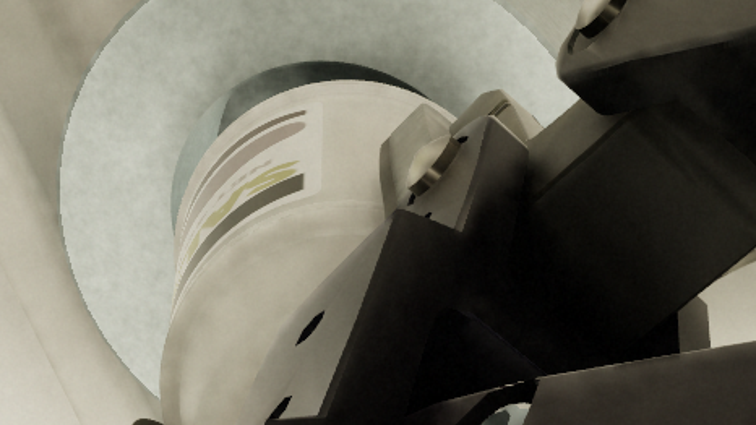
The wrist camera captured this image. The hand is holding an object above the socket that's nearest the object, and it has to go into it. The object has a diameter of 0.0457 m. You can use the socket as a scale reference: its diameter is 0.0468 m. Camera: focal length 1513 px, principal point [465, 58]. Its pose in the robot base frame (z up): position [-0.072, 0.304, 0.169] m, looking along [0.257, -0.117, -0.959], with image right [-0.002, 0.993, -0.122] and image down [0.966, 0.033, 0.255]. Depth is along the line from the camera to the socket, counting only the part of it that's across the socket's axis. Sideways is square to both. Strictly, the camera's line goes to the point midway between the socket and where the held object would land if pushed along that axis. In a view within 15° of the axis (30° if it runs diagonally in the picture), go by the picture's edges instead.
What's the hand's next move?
Tilt the object's rear end 7.5° to the left and 10.2° away from the viewer, pivoting on its leading end. Shift the object 3.8 mm to the left and 2.8 mm away from the viewer. Then guide it straight in.

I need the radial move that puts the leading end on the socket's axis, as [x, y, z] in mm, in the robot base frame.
[0.6, -4.7, 0.0]

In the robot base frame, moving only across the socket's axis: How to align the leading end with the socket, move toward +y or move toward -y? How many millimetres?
-y, 4.7 mm

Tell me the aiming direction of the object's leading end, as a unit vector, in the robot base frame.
[0.09, -0.20, -0.98]

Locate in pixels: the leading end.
[347, 246]

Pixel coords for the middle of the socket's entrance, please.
[330, 219]

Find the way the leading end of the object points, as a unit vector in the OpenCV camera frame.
[-0.08, -0.17, 0.98]

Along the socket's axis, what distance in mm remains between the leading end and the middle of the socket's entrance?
10.9 mm

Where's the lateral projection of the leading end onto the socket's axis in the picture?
[313, 248]

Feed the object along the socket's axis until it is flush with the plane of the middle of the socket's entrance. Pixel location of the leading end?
[362, 217]
